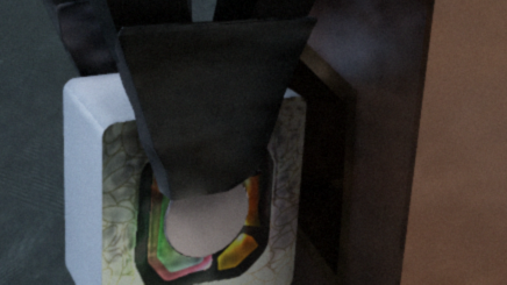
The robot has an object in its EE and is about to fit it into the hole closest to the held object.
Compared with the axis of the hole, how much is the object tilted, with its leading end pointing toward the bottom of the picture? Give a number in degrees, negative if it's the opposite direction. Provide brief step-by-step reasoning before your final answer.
Leading end at [270, 169]
30 mm back along its center line: [121, 199]
If it were straight, that would be at [120, 220]
The difference has a component of 20.1 px toward the top of the picture
At about 5.74 px/mm, that's 20.1 / 5.74 = 3.5 mm
Its rear end leans asin(3.5 / 30) = 7° that way, so its leading end points toward the bottom of the picture
Final answer: 7

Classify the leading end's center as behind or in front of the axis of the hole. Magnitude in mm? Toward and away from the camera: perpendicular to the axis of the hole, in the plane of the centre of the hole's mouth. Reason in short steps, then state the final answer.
Leading end at [270, 169], hole at [308, 158]
Gap along the axis ≈ 6.8 mm
Pushed straight in, it lands at [300, 159]
Its miss has a component of 7.6 px away from the viewer
Scale that way ≈ 1.98 px/mm
Offset = 7.6 / 1.98 = 3.8 mm
Final answer: 3.8 mm behind

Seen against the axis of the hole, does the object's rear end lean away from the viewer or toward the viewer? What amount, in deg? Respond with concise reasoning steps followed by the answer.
If it were straight, the object would be seen about 70° from end-on
It's seen about 62° from end-on
Its rear end leans 70 - 62 = 8° toward the viewer, so its leading end points away from the viewer
Final answer: 8° toward

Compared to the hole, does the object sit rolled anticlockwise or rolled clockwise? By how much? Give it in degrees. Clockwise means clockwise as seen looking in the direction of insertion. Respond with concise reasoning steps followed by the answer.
Across its leading end, its midline runs from [264, 257] to [276, 75]
Matched to the hole, that would run from [255, 246] to [286, 84]
So it's rolled about 11° anticlockwise
Final answer: 11° anticlockwise

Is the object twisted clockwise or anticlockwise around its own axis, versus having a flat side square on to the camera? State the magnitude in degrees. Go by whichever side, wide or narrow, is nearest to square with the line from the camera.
30° clockwise

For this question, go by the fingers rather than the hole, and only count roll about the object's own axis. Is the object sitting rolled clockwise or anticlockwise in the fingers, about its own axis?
Clockwise

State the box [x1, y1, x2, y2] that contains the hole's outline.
[278, 38, 348, 277]

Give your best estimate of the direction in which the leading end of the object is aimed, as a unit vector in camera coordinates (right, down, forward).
[0.87, -0.09, 0.49]

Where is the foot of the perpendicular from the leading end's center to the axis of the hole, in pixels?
[277, 169]

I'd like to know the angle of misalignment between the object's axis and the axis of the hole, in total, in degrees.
10
